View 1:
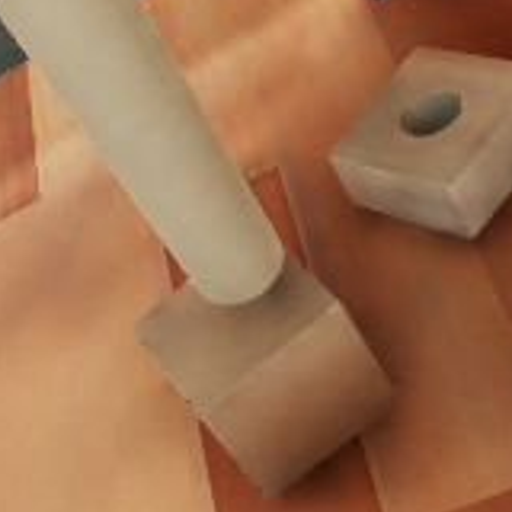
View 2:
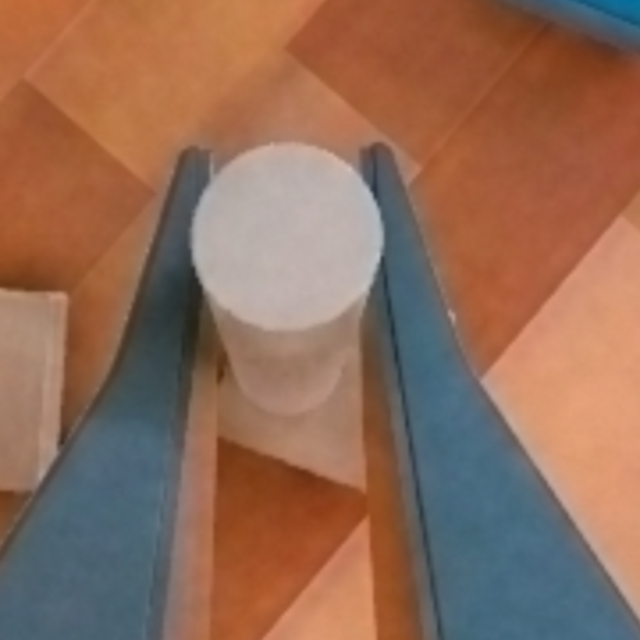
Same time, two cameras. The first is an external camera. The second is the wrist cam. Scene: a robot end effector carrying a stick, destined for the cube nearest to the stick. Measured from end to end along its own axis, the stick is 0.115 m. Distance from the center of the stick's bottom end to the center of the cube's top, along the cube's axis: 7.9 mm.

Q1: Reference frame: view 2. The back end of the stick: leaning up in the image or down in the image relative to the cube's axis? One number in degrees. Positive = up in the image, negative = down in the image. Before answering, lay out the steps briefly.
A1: Leading end at (288, 359)
50 mm back along its center line: (283, 315)
If it were straight, that would be at (258, 386)
The difference has a component of 71.3 px up in the image
At about 8.87 px/mm, that's 71.3 / 8.87 = 8.0 mm
Its back end leans asin(8.0 / 50) = 9° that way, so its leading end points down in the image
Final answer: 9
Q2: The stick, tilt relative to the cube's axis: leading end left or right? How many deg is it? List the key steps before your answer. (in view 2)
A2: Leading end at (288, 359)
50 mm back along its center line: (283, 315)
If it were straight, that would be at (258, 386)
The difference has a component of 23.6 px right
At about 8.74 px/mm, that's 23.6 / 8.74 = 2.7 mm
Its back end leans asin(2.7 / 50) = 3° that way, so its leading end points left
Final answer: left, 3°
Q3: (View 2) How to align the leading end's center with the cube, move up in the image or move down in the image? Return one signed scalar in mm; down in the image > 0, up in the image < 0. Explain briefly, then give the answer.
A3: Leading end at (288, 359), cube at (329, 373)
Gap along the axis ≈ 7.9 mm
Pushed straight on, it lands at (291, 355)
Its miss has a component of 17.9 px up in the image
Scale that way ≈ 6.97 px/mm
Offset = 17.9 / 6.97 = 2.6 mm
Final answer: 2.6
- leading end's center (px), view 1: (238, 265)
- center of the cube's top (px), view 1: (228, 314)
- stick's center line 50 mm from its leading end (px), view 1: (115, 65)
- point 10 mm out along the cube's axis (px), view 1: (203, 279)
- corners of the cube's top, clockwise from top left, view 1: (128, 326), (256, 221), (342, 302), (198, 416)
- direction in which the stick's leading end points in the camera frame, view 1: [0.47, 0.40, 0.79]
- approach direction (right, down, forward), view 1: [0.54, 0.51, 0.67]
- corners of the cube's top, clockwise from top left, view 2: (269, 246), (457, 316), (389, 503), (200, 431)
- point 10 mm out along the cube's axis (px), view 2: (325, 378)
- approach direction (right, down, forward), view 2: [0.01, 0.12, 0.99]
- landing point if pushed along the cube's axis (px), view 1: (258, 294)
